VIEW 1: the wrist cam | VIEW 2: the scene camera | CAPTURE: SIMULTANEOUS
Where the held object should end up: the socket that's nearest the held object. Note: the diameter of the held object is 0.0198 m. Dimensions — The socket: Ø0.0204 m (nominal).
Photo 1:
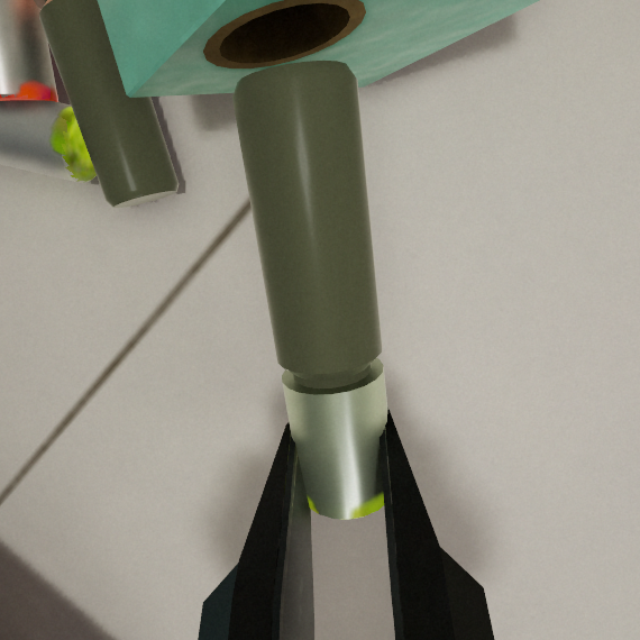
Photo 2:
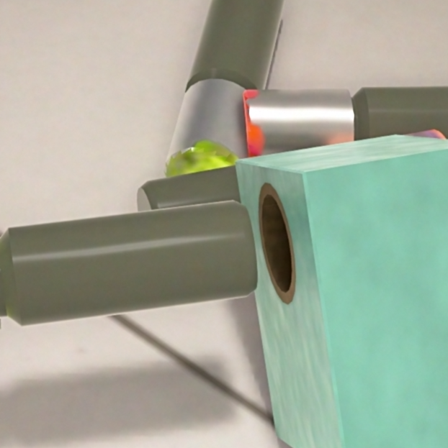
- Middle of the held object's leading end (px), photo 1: [292, 76]
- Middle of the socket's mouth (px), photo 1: [284, 36]
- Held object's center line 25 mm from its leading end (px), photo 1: [313, 235]
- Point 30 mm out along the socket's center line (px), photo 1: [327, 229]
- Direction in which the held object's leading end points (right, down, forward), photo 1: [-0.14, -0.94, -0.30]
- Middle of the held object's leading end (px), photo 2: [249, 247]
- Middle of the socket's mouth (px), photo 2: [276, 243]
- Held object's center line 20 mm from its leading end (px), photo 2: [151, 259]
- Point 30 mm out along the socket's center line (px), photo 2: [132, 269]
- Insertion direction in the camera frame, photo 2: [0.92, -0.18, 0.34]
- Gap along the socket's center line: 5.8 mm
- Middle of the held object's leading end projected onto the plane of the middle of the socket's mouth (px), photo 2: [276, 242]
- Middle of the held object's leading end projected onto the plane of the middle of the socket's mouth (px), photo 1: [283, 36]

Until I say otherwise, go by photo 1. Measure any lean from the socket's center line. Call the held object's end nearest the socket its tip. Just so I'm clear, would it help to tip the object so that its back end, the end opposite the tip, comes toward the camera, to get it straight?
Yes

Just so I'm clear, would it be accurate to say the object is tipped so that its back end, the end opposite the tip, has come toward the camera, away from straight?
No

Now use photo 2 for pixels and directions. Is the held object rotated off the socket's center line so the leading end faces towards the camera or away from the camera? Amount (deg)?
6 degrees towards

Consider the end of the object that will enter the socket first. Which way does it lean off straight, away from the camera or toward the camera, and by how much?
Toward the camera, 6°
